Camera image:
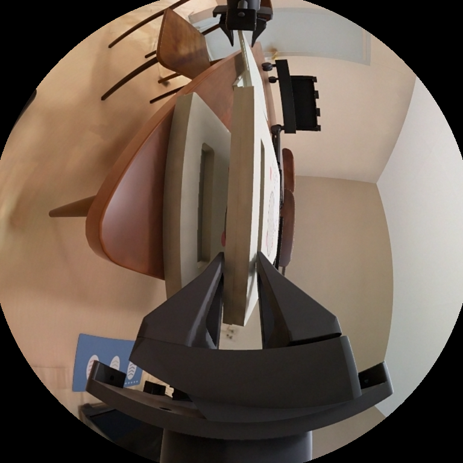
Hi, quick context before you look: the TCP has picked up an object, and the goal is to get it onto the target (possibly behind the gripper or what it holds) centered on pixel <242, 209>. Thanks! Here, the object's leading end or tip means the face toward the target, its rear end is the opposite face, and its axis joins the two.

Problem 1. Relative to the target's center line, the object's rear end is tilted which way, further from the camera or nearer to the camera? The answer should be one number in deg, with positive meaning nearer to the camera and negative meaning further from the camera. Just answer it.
0
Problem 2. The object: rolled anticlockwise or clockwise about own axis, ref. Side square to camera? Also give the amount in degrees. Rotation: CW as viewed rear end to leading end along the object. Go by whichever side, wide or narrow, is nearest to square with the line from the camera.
4° clockwise
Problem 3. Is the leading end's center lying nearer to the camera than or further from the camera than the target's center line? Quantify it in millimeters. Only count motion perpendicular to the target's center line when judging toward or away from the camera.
Unclear from this view: somewhere between 4.0 mm nearer and 17.0 mm further. I'd look again from closer, or from another side.
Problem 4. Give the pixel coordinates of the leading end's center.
(262, 210)
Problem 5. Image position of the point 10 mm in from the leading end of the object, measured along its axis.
(269, 210)
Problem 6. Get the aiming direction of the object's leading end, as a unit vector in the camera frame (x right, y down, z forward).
[-0.94, -0.07, 0.33]
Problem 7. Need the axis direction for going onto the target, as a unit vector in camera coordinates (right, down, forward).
[-0.94, -0.07, 0.33]
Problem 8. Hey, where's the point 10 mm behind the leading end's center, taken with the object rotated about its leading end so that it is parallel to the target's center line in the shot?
(269, 210)
